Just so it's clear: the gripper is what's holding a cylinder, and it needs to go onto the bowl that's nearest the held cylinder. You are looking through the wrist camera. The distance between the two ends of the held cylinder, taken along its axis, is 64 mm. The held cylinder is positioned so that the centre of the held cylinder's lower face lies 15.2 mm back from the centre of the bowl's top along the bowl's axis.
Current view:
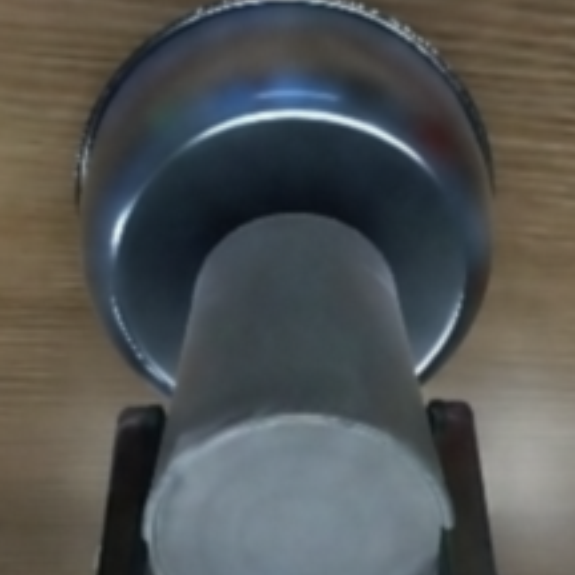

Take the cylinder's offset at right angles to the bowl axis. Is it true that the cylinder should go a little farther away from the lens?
Yes

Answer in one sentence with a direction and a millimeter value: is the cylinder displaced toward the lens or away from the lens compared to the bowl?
It is displaced 3 mm toward the lens.

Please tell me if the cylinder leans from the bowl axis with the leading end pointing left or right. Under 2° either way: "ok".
ok
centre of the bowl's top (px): (292, 284)
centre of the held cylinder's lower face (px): (295, 304)
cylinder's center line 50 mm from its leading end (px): (298, 471)
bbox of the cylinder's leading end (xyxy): [194, 212, 396, 388]
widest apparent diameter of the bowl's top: 367 px
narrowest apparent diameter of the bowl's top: 323 px
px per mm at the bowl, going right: 4.3
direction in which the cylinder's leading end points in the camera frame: [-0.03, -0.39, 0.92]
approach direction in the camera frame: [-0.06, -0.39, 0.92]
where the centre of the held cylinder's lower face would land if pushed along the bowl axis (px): (293, 271)
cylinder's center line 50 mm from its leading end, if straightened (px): (306, 469)
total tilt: 1°
